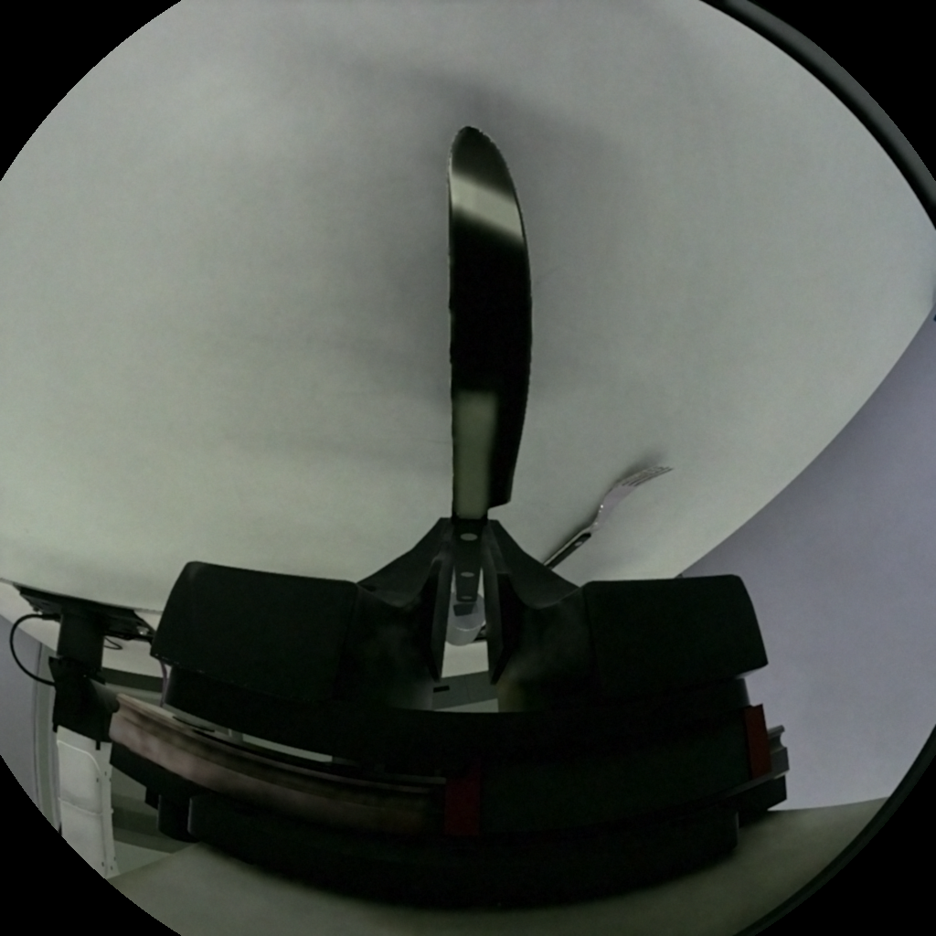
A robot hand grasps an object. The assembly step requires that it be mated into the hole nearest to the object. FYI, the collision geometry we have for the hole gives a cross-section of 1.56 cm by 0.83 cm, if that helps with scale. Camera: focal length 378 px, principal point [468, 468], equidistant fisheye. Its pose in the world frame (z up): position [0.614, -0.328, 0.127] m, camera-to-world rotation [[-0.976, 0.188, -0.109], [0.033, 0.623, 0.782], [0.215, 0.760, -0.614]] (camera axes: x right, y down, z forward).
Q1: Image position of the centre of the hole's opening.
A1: [465, 608]
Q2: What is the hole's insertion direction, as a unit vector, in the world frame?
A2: [0.16, 0.99, 0.00]
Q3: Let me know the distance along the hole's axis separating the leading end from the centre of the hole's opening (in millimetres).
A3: 2.2 mm
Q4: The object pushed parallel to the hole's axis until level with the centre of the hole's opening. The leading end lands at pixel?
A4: [466, 599]
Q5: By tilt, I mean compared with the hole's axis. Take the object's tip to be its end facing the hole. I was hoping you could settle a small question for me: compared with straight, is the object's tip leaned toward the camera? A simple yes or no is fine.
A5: No
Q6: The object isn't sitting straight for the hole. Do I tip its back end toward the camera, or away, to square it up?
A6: Away
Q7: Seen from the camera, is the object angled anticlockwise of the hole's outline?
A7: No
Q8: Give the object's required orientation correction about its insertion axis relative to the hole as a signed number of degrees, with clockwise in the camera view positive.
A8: -14°
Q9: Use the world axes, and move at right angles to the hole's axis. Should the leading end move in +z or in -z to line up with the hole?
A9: +z
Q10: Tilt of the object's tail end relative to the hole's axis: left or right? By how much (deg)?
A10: Left, 4°
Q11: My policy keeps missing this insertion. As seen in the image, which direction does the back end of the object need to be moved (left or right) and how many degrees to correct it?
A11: Right, 4 degrees
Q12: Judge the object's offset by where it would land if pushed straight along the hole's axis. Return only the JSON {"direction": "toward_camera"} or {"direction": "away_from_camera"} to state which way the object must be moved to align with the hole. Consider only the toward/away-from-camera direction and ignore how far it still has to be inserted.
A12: {"direction": "toward_camera"}
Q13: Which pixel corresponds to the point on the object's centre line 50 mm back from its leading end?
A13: [467, 574]
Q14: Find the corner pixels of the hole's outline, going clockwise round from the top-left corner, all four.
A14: [452, 604], [476, 601], [479, 612], [454, 616]
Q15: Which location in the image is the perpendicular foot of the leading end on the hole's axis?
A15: [466, 607]
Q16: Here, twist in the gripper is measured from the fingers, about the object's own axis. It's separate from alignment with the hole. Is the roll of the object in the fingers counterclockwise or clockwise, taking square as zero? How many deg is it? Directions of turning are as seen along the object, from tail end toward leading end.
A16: 0°
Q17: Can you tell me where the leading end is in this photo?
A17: [466, 598]
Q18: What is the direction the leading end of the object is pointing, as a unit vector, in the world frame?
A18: [0.03, 1.00, -0.08]
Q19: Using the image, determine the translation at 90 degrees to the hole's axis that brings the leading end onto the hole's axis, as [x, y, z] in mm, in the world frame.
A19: [1.6, -0.3, 6.1]
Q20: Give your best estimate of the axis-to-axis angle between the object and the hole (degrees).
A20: 9°
